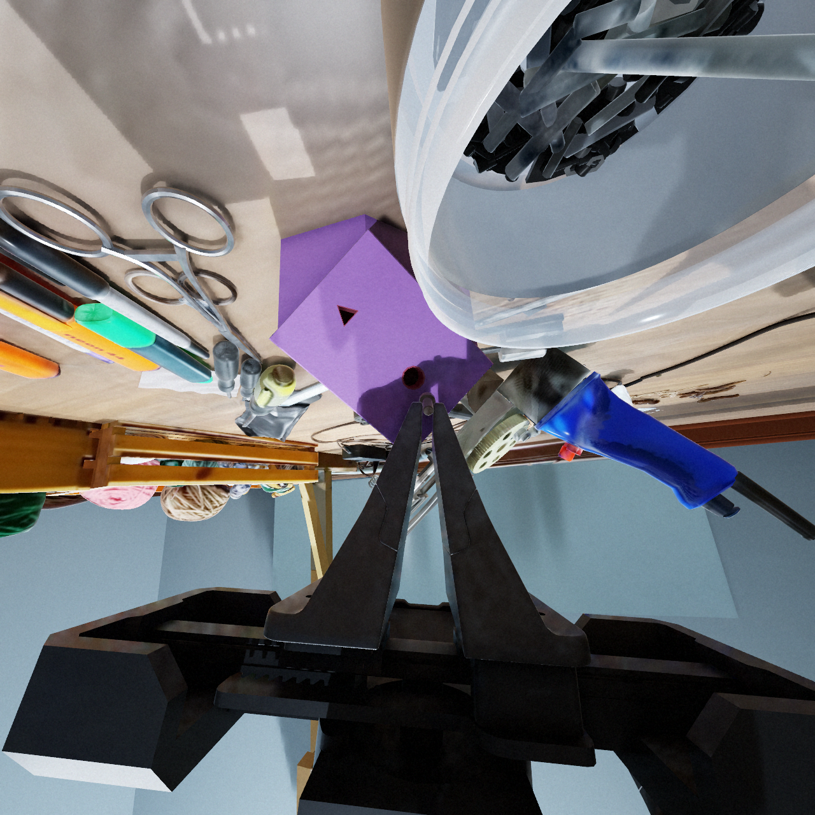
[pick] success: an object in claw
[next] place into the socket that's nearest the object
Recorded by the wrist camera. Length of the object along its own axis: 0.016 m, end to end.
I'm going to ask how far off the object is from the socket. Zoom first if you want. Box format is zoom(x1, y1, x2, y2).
zoom(370, 350, 470, 450)
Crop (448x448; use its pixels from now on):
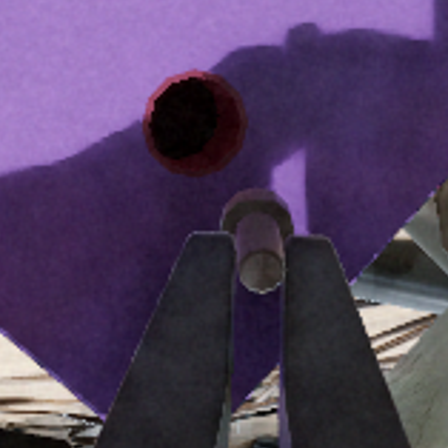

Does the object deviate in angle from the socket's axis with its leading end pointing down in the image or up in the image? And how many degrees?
Up, 6°

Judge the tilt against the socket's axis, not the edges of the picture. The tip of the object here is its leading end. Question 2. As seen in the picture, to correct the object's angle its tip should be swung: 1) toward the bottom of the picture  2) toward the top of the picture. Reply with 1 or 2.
1

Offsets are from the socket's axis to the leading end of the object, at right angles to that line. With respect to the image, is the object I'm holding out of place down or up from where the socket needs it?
down

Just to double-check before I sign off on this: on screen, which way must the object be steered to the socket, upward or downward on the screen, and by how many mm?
Upward, 8.2 mm

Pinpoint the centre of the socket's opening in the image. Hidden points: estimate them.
(195, 123)

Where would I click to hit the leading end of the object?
(256, 220)

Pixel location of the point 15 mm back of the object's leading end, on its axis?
(261, 266)

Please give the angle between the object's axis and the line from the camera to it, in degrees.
15°

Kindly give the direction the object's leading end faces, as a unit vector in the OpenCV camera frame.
[0.03, -0.28, 0.96]

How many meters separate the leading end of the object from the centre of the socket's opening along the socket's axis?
Unclear from nearly end-on: roughly 0.0060 to 0.0210 m. A look from the side would settle it.

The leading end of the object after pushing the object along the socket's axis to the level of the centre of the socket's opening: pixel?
(229, 204)
